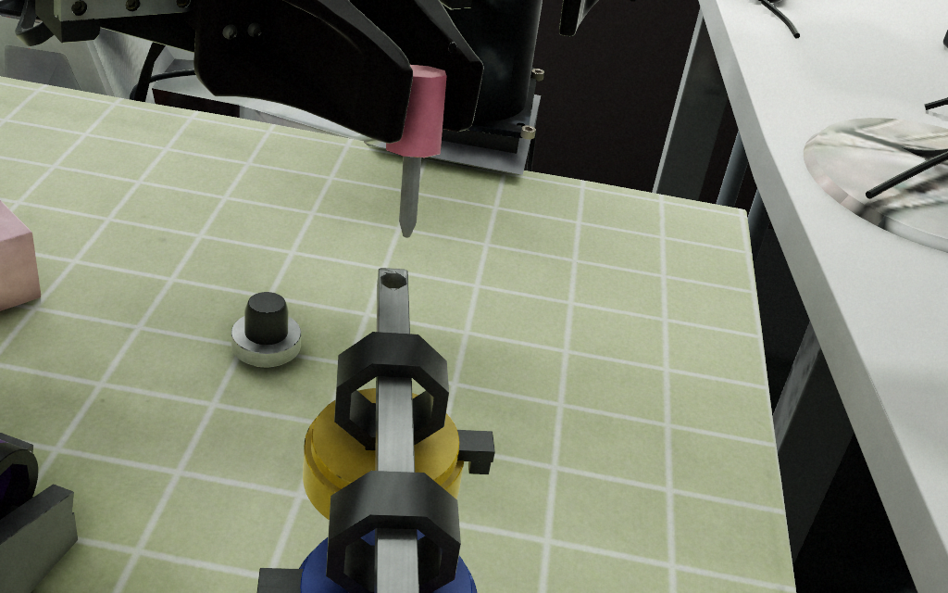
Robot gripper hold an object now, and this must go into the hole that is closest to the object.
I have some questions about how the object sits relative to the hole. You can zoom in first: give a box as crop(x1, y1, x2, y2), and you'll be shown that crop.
crop(300, 80, 530, 310)
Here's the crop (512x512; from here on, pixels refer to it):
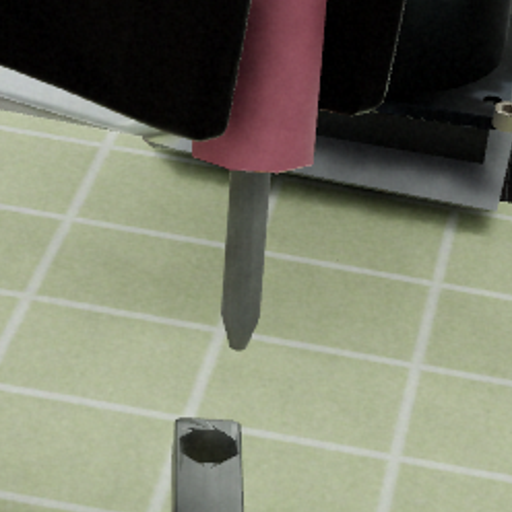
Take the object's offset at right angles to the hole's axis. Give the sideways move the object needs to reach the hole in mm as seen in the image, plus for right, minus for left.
-2.5 mm
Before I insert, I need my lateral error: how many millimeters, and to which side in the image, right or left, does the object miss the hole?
2.5 mm, right
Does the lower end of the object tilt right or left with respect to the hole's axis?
right
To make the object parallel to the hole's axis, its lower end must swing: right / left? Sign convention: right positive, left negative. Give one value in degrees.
-2
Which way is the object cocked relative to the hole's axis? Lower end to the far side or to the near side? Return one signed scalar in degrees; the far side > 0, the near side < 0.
-12
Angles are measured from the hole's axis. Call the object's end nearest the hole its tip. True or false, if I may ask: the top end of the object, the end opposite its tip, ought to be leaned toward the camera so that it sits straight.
True
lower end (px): (237, 349)
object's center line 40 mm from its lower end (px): (259, 44)
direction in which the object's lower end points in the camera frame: [-0.09, 0.91, 0.40]
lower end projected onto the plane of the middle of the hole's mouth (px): (227, 448)
